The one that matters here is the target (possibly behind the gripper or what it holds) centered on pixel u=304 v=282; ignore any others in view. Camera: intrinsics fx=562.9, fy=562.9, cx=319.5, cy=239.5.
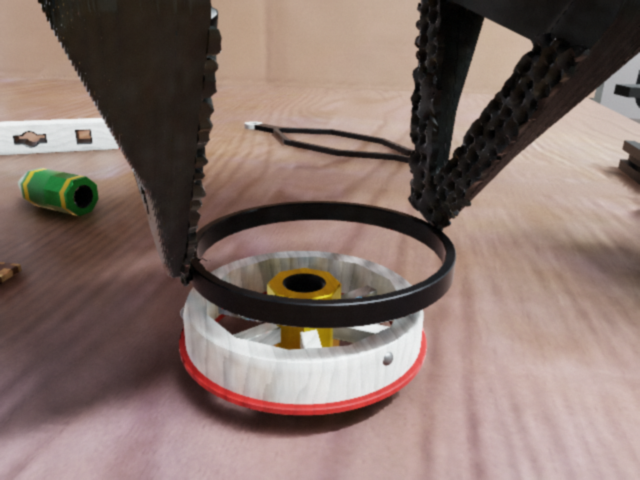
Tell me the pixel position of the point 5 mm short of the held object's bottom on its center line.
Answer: x=321, y=244

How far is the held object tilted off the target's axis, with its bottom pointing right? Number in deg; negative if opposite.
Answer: 0

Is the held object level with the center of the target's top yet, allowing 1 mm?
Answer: no

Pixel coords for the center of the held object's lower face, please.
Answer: x=321, y=261

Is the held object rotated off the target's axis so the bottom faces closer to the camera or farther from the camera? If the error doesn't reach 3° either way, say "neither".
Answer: neither

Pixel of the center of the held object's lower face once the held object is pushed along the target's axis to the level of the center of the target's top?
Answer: x=320, y=278

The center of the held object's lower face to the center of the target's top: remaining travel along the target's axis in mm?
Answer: 5 mm

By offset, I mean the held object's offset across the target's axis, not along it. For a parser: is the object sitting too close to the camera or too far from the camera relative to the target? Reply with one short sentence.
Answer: It is too far from the camera.

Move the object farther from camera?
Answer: No

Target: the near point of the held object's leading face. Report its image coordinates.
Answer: x=322, y=329

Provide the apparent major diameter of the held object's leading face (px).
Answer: 266

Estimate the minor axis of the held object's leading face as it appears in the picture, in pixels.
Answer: 111

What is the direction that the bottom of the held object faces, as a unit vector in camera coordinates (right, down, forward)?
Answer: [-0.01, 0.93, 0.37]

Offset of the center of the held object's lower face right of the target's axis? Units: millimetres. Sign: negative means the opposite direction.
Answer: 4

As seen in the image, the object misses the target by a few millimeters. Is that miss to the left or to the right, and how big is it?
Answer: To the right, 4 mm
